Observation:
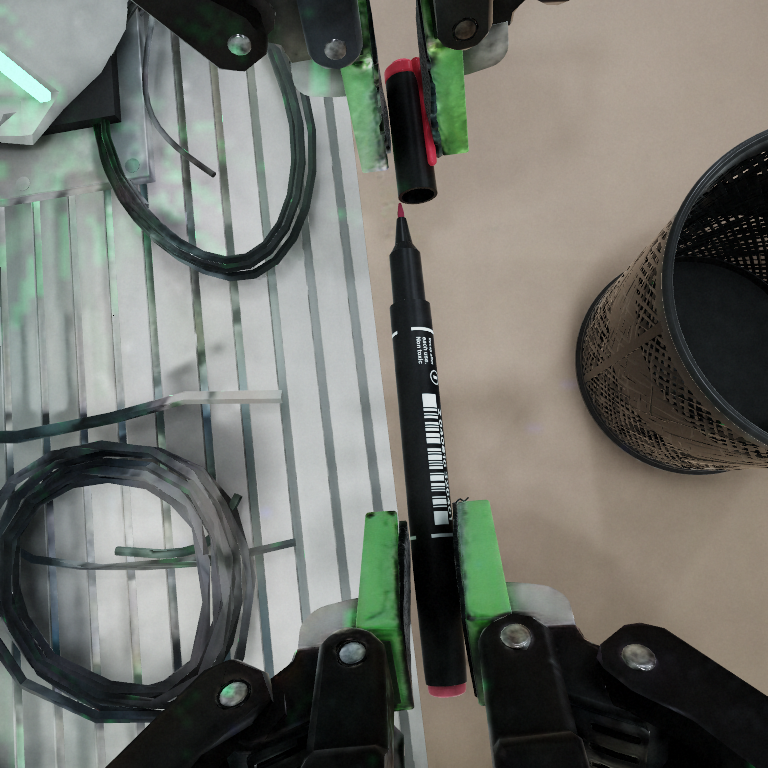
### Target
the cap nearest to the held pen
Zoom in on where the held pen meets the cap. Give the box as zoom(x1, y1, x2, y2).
zoom(330, 160, 470, 300)
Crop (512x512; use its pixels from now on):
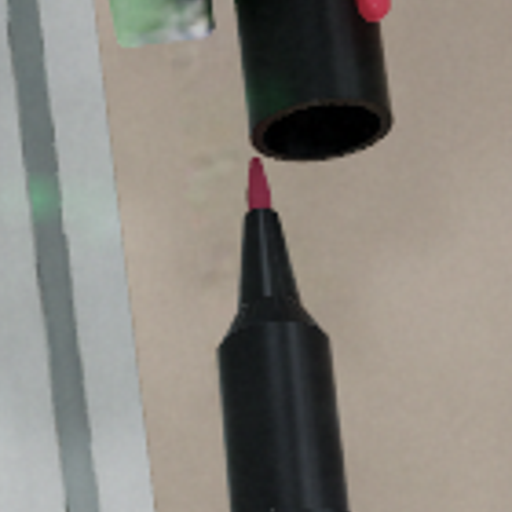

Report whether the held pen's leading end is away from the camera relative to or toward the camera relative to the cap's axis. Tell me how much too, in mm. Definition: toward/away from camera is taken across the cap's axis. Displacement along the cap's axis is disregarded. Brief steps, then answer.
Leading end at [255, 157], cap at [321, 131]
Gap along the axis ≈ 0.3 mm
Pushed straight in, it lands at [254, 153]
Its miss has a component of 12.4 px away from the camera
Scale that way ≈ 5.62 px/mm
Offset = 12.4 / 5.62 = 2.2 mm
Final answer: away, 2.2 mm

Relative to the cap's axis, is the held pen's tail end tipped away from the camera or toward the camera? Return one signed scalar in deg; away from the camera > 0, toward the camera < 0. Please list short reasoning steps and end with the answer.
Leading end at [255, 157]
20 mm back along its center line: [278, 398]
If it were straight, that would be at [285, 411]
The difference has a component of 11.3 px toward the camera
At about 4.24 px/mm, that's 11.3 / 4.24 = 2.7 mm
Its tail end leans asin(2.7 / 20) = 8° that way, so its leading end points away from the camera
Final answer: -8
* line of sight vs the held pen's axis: 59°
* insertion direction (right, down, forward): [-0.11, -0.98, 0.14]
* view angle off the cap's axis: 66°
